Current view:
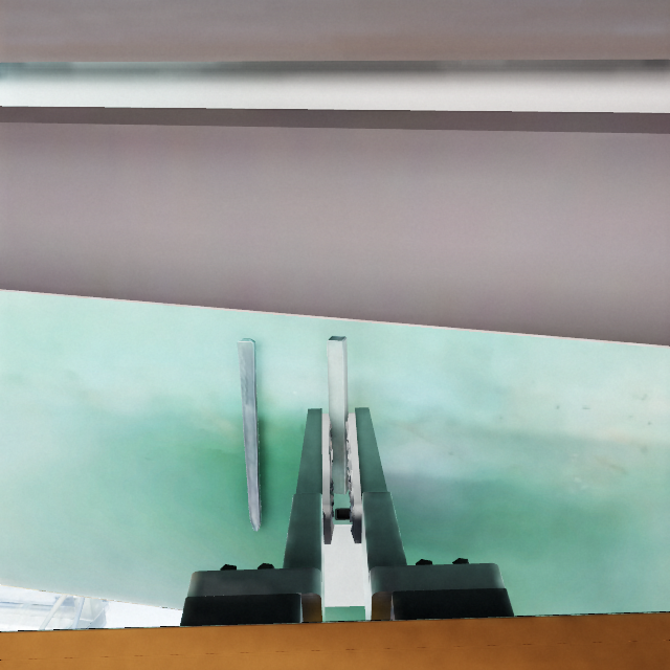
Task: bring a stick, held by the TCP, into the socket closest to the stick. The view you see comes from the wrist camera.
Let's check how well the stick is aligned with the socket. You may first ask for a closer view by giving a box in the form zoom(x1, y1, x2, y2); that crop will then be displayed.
zoom(260, 390, 400, 530)
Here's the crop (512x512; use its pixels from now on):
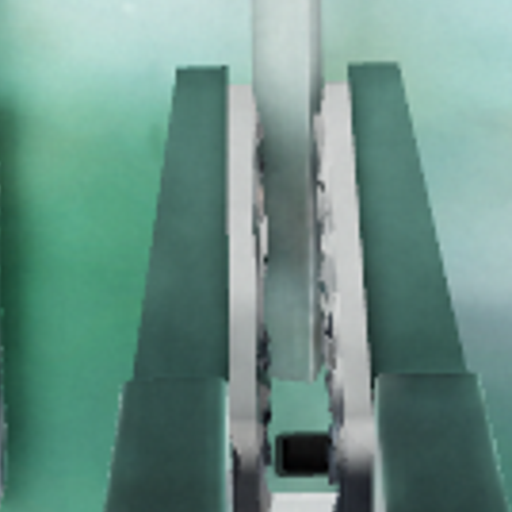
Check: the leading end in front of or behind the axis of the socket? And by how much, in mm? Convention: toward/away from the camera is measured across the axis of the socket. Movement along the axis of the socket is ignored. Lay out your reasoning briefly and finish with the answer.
Leading end at (294, 366), socket at (314, 454)
Gap along the axis ≈ 8.9 mm
Pushed straight in, it lands at (296, 456)
Its miss has a component of 1.8 px toward the viewer
Scale that way ≈ 5.93 px/mm
Offset = 1.8 / 5.93 = 0.3 mm
Answer: in front, 0.3 mm
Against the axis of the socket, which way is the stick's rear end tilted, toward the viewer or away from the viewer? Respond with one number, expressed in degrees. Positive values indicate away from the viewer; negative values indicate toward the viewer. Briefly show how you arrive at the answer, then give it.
If it were straight, the stick would be seen about 61° from end-on
It's seen about 59° from end-on
Its rear end leans 61 - 59 = 2° toward the viewer, so its leading end points away from the viewer
Answer: -2
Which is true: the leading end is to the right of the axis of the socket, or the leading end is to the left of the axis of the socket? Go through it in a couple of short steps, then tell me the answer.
Leading end at (294, 366), socket at (314, 454)
Gap along the axis ≈ 8.9 mm
Pushed straight in, it lands at (296, 456)
Its miss has a component of 17.4 px to the left
Scale that way ≈ 11.06 px/mm
Offset = 17.4 / 11.06 = 1.6 mm
Answer: left
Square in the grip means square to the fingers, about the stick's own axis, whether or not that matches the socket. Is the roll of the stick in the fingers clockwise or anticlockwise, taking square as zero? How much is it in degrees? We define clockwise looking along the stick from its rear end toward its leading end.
Can't tell exactly from this view: probably between 41° clockwise and 13° clockwise. I'd look again from closer, or from another side.
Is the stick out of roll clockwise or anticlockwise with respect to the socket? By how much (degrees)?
Hard to tell from this view: somewhere between 30° clockwise and 2° clockwise. A closer look or another angle would help.
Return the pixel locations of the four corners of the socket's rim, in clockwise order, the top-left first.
(282, 437), (345, 435), (346, 471), (282, 472)
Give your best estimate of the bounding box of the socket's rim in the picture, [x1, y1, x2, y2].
[282, 435, 346, 472]
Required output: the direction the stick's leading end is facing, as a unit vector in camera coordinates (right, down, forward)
[0.02, 0.95, 0.30]
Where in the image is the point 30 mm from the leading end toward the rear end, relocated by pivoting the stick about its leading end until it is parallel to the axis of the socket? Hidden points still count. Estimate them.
(286, 48)
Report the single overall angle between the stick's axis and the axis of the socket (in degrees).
3°
